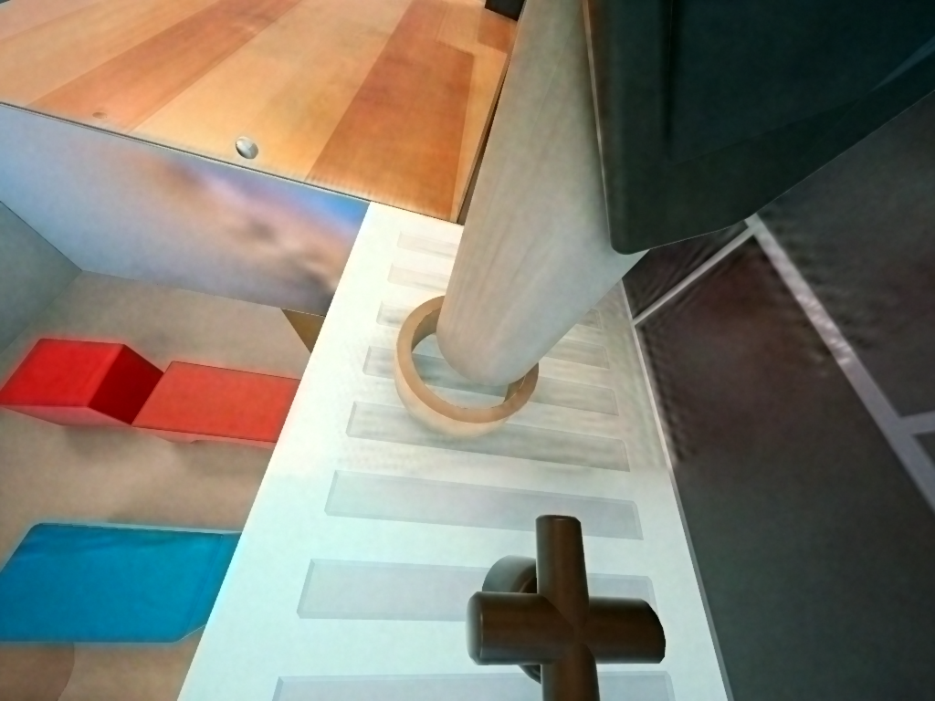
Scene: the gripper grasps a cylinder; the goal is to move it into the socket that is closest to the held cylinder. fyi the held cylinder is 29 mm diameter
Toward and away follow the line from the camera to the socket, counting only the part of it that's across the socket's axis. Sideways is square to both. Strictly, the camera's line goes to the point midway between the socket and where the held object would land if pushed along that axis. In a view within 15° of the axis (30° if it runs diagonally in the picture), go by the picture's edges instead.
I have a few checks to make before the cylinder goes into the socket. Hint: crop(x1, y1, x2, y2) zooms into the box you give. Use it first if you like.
crop(330, 140, 700, 510)
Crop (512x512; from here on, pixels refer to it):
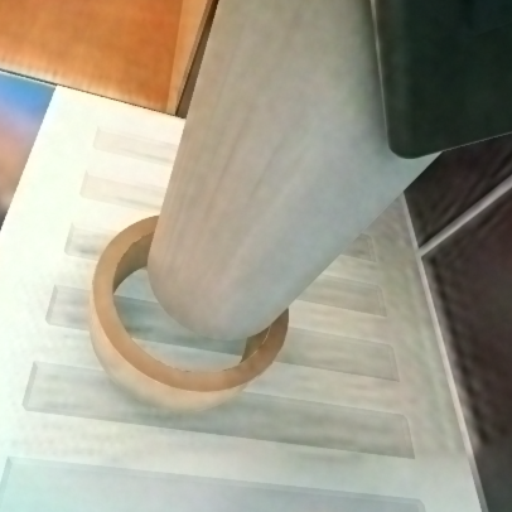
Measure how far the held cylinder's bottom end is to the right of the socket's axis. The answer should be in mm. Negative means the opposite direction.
2
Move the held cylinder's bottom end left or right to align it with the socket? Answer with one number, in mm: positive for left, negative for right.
2
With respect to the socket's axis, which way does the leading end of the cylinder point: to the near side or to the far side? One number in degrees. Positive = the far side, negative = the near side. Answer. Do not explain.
1
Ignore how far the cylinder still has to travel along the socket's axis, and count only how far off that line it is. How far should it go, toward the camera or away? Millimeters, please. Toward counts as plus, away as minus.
+5 mm
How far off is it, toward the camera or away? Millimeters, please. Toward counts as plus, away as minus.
-5 mm
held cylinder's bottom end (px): (218, 273)
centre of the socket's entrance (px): (195, 292)
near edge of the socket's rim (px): (157, 359)
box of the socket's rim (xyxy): [113, 226, 272, 371]
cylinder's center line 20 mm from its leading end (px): (254, 211)
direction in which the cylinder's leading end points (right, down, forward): [-0.24, 0.47, 0.85]
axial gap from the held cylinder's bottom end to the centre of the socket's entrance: 2 mm
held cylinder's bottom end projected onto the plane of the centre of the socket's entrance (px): (215, 278)
